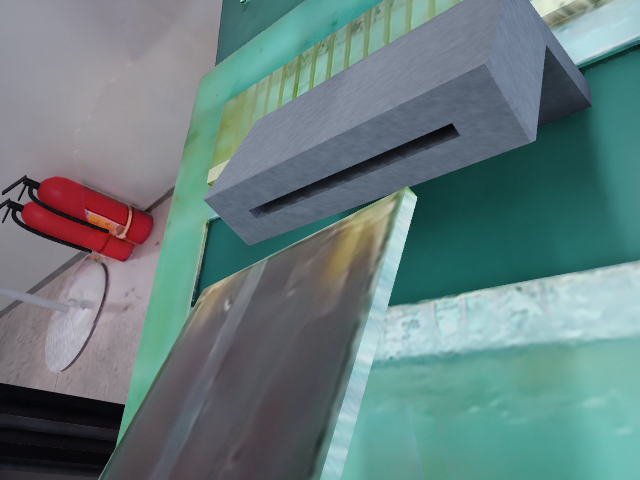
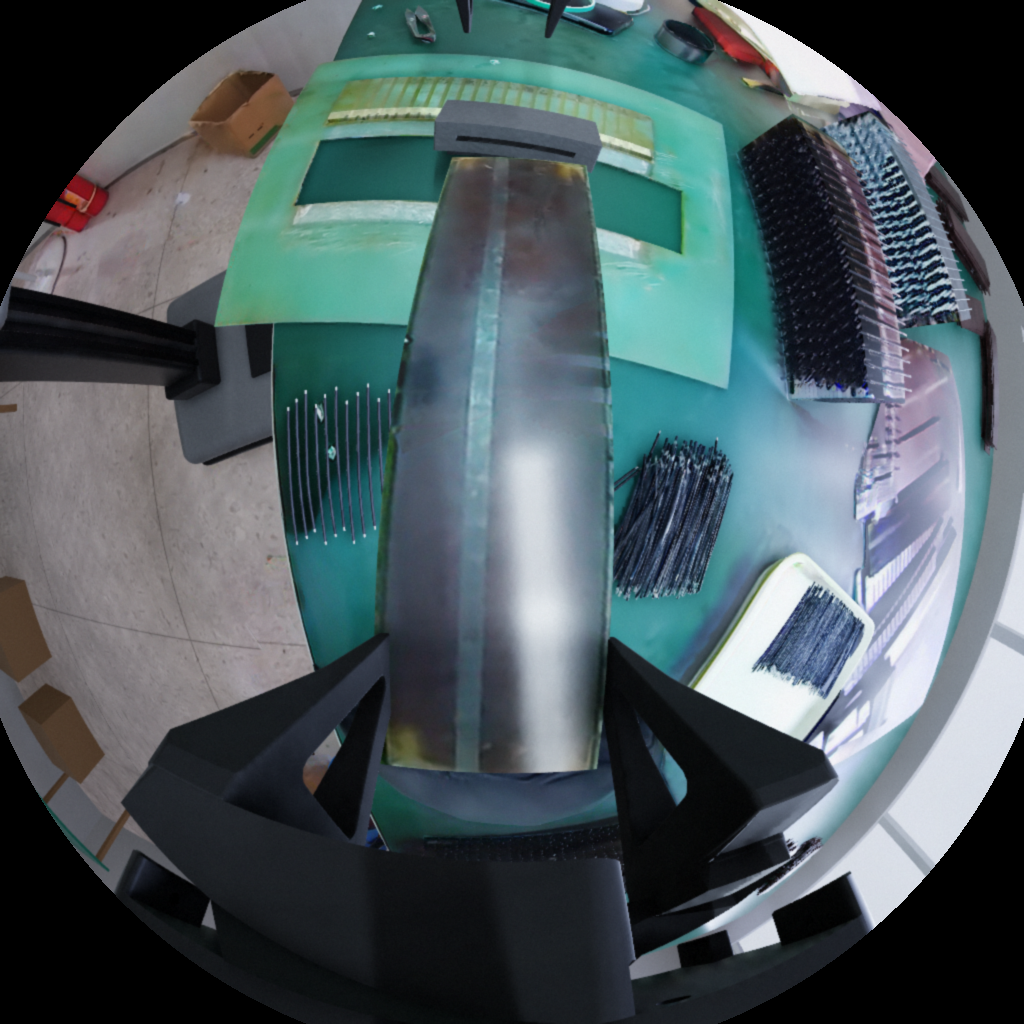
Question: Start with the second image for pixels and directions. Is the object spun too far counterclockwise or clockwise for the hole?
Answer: Counterclockwise
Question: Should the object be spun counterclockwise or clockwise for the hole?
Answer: Clockwise
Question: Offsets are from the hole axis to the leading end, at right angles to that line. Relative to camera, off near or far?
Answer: Near
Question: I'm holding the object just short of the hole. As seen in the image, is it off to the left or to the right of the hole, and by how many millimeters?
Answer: To the right, 2.8 mm
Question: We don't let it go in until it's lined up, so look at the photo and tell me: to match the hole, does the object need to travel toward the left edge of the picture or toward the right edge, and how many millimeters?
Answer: Toward the left edge, 2.8 mm
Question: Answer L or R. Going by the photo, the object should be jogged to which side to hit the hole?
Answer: L
